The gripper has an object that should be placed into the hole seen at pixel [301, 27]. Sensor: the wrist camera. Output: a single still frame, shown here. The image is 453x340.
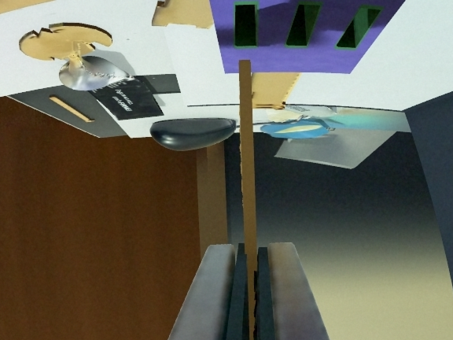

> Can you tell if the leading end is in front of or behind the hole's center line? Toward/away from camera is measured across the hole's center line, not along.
Behind
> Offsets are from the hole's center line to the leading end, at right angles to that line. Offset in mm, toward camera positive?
-3.0 mm
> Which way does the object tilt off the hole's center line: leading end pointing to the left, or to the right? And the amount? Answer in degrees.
0°
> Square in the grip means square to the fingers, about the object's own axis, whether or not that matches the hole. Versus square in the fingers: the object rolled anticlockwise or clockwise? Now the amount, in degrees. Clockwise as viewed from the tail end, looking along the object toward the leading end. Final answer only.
Clockwise, 2°
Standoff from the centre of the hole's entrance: 8.8 mm
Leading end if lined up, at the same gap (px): (303, 61)
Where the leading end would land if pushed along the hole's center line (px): (243, 34)
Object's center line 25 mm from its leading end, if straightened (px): (247, 170)
